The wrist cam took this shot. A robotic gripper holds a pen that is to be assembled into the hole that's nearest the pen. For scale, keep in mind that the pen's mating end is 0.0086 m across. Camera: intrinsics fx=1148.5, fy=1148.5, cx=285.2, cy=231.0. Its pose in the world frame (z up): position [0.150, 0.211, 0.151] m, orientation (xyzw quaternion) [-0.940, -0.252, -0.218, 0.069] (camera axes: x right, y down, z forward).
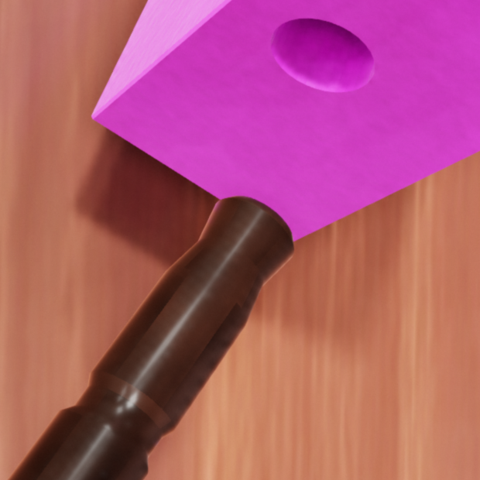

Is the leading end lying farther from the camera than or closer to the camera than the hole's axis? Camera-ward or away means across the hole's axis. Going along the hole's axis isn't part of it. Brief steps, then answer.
Leading end at (259, 222), hole at (322, 56)
Gap along the axis ≈ 18.2 mm
Pushed straight in, it lands at (318, 67)
Its miss has a component of 11.5 px farther from the camera
Scale that way ≈ 6.46 px/mm
Offset = 11.5 / 6.46 = 1.8 mm
Answer: Farther

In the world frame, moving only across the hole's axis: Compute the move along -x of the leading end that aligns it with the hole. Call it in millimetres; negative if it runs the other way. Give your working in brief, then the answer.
Move right ≈ 0.0 mm, along [0.91, 0.12, 0.39]
Move farther from the camera ≈ -1.8 mm, along [0.41, -0.26, -0.88]
x: 0.0 × 0.91 + -1.8 × 0.41 = -0.7 mm
Answer: +0.7

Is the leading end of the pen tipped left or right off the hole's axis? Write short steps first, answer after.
Leading end at (259, 222)
20 mm back along its center line: (131, 402)
If it were straight, that would be at (182, 427)
The difference has a component of 56.7 px left
At about 12.49 px/mm, that's 56.7 / 12.49 = 4.5 mm
Its tail end leans asin(4.5 / 20) = 13° that way, so its leading end points right
Answer: Right

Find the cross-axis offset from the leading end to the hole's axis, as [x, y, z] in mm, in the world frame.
[-0.7, 0.5, 1.6]

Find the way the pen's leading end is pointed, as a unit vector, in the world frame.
[0.20, 0.96, -0.18]

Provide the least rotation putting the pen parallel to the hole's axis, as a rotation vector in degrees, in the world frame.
[-6, 3, 11]
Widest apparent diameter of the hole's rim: 108 px
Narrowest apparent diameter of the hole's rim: 67 px
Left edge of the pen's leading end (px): (220, 197)
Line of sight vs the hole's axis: 52°
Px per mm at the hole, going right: 10.6
